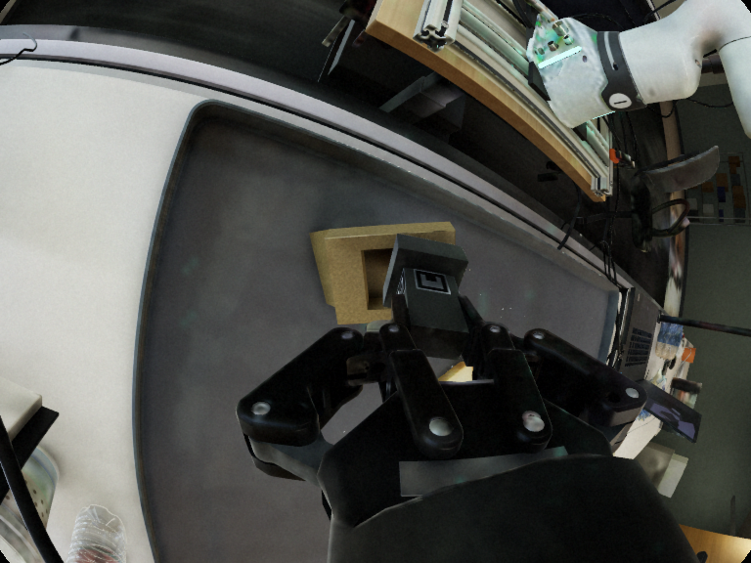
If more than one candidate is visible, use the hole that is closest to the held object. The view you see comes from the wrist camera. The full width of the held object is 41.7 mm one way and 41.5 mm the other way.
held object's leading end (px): (421, 268)
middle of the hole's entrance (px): (397, 279)
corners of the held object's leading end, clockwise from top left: (397, 232), (462, 246), (442, 299), (382, 289)
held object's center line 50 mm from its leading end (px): (431, 320)
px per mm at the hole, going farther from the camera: 1.4
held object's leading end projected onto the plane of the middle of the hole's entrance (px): (420, 264)
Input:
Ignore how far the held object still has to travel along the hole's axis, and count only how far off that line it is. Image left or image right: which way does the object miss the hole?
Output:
Image right
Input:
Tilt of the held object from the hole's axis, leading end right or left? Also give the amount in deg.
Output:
0 deg
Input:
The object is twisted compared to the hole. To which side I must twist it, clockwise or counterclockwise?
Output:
Counterclockwise
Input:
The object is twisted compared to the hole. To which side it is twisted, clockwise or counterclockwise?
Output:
Clockwise
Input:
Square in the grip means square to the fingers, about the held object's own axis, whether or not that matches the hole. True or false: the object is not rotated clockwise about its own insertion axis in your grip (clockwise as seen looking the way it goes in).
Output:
False
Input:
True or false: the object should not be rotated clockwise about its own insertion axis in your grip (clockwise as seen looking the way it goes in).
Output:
True
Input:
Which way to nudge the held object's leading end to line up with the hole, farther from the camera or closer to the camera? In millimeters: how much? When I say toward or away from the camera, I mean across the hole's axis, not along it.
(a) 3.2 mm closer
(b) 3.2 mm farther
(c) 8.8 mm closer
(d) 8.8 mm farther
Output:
d
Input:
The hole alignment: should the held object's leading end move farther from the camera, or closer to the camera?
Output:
farther
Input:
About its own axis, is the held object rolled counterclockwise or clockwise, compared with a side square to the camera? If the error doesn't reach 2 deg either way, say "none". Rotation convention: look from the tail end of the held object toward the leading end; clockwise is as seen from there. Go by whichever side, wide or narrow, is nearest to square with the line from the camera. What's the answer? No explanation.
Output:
clockwise
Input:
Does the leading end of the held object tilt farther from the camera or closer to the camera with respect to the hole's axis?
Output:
closer
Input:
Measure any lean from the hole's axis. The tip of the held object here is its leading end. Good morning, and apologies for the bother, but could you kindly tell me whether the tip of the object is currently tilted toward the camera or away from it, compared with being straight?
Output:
Toward
